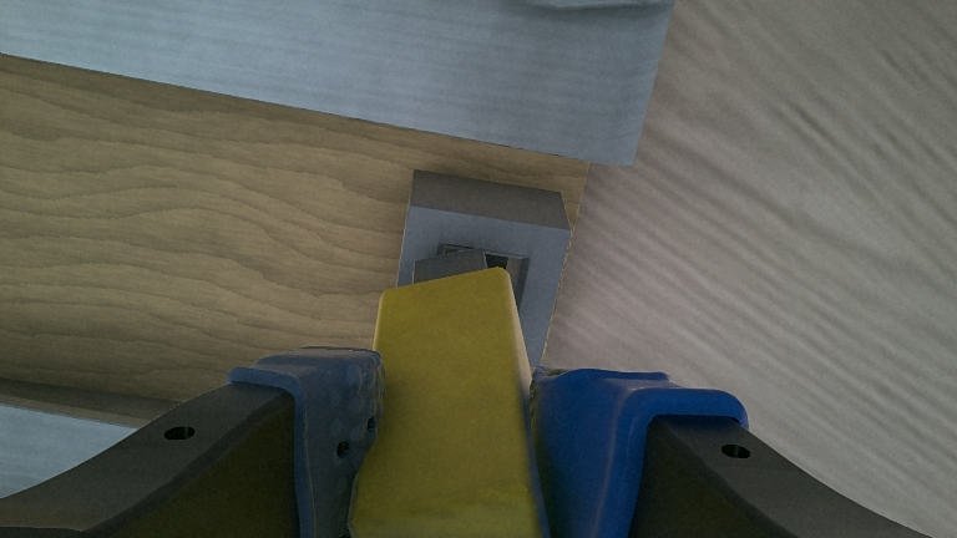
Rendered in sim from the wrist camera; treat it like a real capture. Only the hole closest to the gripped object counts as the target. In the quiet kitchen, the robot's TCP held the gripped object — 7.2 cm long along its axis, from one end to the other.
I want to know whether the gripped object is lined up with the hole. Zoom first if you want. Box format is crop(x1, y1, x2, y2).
crop(310, 170, 580, 440)
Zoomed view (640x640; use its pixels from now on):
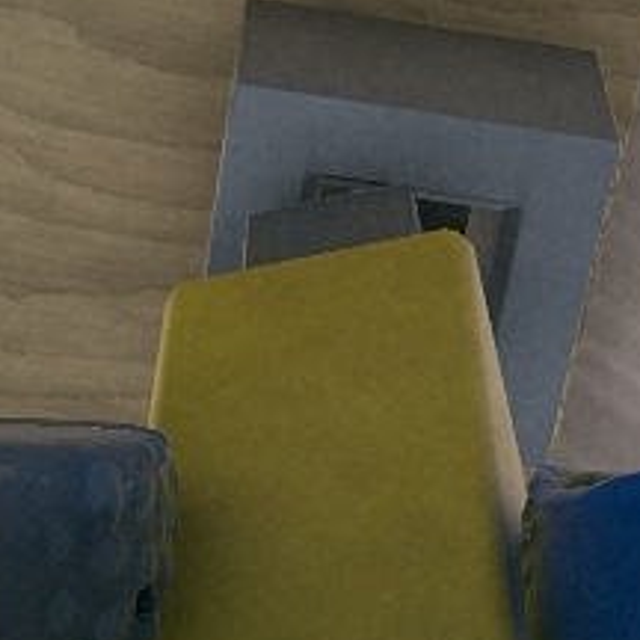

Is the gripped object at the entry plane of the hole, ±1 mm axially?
Yes

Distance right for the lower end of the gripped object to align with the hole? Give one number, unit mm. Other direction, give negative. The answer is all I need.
3.7

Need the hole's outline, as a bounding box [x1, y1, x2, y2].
[280, 178, 516, 388]

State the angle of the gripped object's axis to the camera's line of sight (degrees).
26 degrees

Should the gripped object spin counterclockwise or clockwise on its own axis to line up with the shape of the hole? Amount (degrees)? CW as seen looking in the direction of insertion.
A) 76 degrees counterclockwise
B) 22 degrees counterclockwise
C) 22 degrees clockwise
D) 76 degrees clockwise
C

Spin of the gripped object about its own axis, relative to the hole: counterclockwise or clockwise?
Counterclockwise

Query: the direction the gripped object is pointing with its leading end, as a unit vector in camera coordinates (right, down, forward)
[-0.03, -0.43, 0.90]

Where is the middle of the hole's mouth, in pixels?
[396, 285]

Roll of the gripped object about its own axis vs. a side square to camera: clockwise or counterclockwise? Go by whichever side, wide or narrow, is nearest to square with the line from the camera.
Counterclockwise

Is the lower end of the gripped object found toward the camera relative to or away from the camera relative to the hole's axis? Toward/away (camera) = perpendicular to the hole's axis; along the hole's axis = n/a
Toward

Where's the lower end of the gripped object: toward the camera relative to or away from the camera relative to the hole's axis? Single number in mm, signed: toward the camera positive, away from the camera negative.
2.9

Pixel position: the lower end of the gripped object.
[346, 255]

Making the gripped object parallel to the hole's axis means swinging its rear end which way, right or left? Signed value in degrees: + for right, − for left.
0

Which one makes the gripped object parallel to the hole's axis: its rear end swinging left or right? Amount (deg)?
0 degrees

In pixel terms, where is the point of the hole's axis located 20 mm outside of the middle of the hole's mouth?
[402, 423]

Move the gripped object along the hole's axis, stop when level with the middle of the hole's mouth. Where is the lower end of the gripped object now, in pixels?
[346, 251]

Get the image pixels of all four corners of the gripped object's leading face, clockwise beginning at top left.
[256, 204], [403, 174], [433, 305], [290, 333]

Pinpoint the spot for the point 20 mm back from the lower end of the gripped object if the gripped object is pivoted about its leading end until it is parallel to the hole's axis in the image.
[345, 390]
